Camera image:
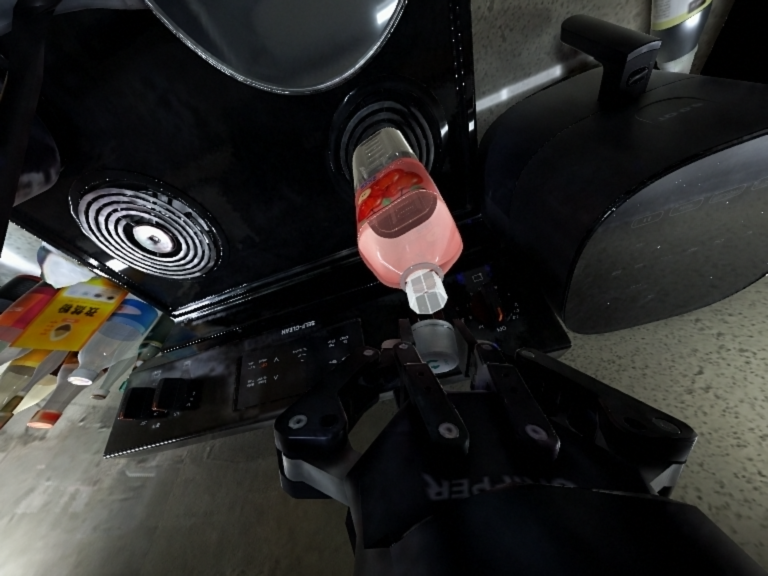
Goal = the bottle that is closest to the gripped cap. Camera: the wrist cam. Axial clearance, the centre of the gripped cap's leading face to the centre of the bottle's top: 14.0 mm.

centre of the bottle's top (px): (428,302)
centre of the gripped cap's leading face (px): (430,332)
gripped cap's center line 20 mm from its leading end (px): (434,359)
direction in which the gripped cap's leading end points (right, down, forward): [0.00, -0.73, 0.69]
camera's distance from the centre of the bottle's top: 16.7 cm
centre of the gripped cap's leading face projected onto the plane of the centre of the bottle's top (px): (425,316)
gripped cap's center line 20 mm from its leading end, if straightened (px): (438,358)
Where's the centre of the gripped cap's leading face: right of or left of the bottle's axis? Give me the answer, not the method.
left
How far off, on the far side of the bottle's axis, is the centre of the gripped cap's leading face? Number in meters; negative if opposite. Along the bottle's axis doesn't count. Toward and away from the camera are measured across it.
0.014
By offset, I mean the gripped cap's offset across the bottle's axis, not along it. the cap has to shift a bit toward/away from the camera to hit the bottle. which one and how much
toward, 14 mm
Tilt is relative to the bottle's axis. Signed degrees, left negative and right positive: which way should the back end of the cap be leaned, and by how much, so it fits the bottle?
+6°
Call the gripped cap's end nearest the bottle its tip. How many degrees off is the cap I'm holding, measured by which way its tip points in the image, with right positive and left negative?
6°
